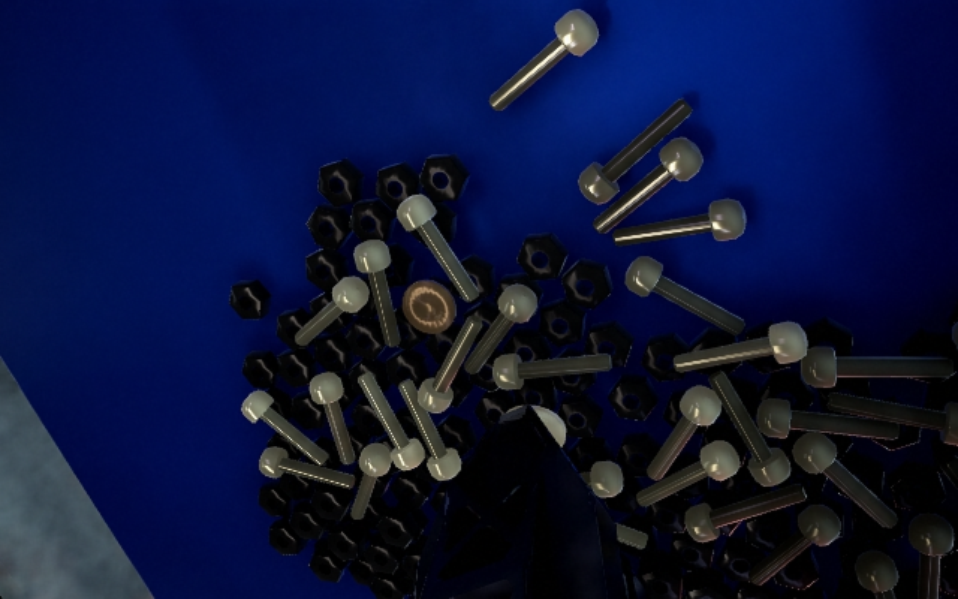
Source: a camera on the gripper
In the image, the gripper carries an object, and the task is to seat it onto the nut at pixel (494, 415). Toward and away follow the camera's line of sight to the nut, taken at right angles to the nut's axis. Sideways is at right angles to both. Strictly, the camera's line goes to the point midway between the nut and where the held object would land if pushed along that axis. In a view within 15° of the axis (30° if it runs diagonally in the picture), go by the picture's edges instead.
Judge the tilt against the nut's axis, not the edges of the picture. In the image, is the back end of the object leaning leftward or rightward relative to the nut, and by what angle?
Rightward, 13°
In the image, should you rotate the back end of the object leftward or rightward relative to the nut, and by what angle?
Leftward, 13°
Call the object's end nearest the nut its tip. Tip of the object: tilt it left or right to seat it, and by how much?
Right by 13°
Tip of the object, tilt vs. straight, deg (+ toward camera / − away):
13°
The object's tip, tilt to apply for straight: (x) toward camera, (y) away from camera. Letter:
y
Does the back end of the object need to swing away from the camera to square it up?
No
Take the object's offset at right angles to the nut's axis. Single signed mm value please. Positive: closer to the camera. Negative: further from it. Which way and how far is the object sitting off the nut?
4.6
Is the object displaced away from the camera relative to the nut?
No
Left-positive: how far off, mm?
-7.1 mm
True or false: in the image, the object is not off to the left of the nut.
True
